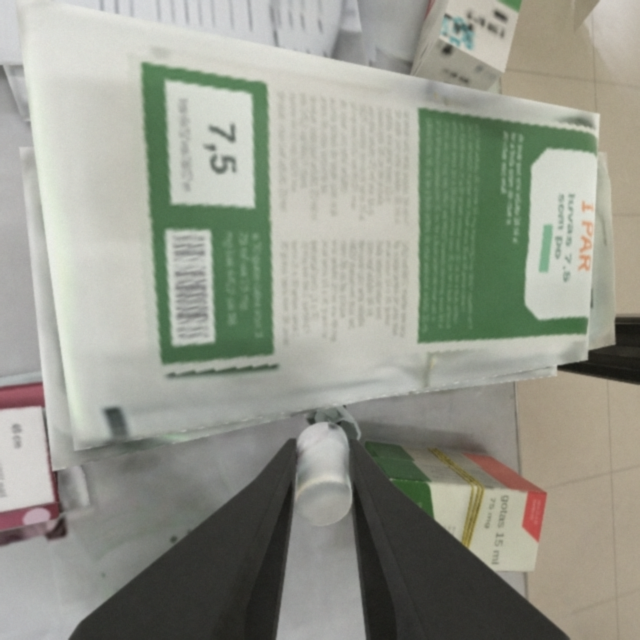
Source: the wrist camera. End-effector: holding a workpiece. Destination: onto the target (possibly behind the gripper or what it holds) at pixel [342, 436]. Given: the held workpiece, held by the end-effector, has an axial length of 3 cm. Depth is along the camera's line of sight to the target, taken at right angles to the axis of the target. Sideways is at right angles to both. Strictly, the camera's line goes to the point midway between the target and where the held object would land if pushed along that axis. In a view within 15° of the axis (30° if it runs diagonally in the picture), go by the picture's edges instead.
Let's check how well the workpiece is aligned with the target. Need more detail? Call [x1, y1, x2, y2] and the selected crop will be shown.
[220, 370, 380, 530]
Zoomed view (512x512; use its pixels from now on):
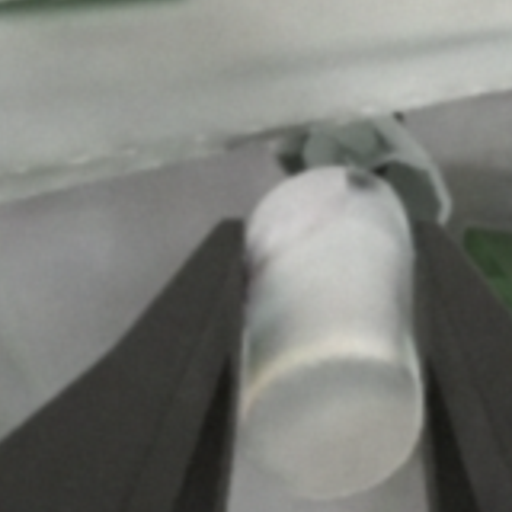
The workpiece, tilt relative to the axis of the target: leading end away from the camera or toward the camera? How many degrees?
toward, 4.9 degrees
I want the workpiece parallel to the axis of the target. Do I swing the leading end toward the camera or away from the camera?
away
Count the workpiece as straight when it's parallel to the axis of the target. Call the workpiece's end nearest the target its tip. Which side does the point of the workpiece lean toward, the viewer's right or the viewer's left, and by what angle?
The viewer's right, 13.8°
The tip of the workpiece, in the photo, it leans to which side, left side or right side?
right
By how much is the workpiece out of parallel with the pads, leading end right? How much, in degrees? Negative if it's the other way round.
-2.0
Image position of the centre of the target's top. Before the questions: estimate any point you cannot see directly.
(393, 211)
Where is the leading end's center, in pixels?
(326, 233)
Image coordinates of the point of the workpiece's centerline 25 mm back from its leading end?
(331, 390)
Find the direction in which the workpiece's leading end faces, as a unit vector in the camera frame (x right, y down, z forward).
[-0.01, -0.19, 0.98]
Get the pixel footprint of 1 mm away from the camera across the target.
6.8
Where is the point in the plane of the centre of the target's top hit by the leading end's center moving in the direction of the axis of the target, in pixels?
(320, 220)
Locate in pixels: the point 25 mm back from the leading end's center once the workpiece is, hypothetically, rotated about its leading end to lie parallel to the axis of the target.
(373, 347)
